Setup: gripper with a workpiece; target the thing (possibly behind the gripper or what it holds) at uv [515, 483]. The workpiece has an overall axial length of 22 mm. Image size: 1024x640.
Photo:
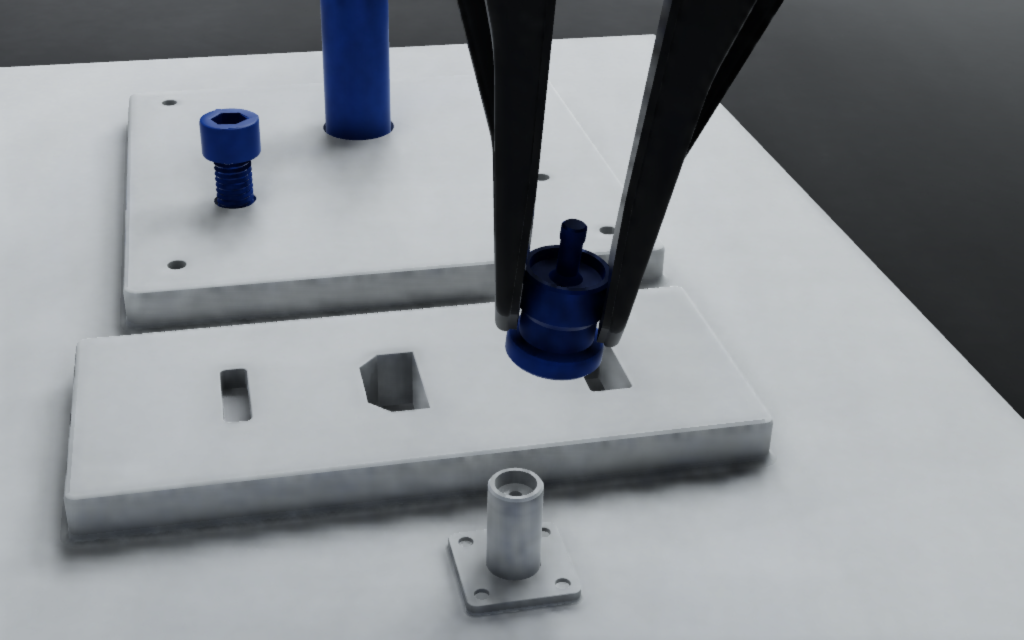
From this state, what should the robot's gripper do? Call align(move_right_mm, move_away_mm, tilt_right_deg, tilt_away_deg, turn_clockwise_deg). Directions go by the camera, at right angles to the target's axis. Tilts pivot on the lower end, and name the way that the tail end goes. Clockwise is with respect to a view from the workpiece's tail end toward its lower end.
align(-4.7, -7.2, -6, 3, 0)
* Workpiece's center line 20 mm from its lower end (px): [573, 234]
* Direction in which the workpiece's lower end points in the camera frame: [-0.12, 0.83, 0.54]
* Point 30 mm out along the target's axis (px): [521, 306]
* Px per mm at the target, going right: 6.8
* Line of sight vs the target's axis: 53.5°
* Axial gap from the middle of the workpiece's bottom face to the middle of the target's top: 18 mm
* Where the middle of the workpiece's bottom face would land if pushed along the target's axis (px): [548, 456]
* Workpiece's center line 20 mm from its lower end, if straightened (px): [558, 229]
